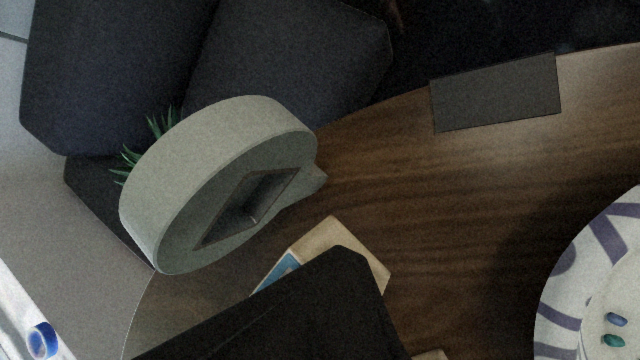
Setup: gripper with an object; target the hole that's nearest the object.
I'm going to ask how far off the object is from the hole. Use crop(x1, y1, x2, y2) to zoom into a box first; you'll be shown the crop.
crop(140, 120, 350, 330)
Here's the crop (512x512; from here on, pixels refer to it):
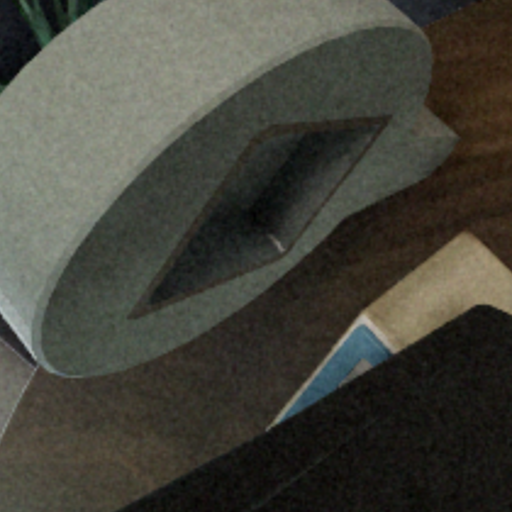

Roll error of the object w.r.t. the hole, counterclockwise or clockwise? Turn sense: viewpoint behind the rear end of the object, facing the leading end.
Counterclockwise
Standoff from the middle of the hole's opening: 22.0 mm
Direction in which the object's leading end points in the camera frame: [-0.71, -0.67, 0.21]
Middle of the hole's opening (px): [275, 206]
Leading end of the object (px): [367, 327]

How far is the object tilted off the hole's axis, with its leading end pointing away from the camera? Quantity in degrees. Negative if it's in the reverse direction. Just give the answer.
-1

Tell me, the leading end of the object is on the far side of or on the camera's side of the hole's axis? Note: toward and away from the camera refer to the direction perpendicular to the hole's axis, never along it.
Far side
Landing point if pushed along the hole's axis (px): [266, 220]
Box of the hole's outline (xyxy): [142, 124, 381, 309]
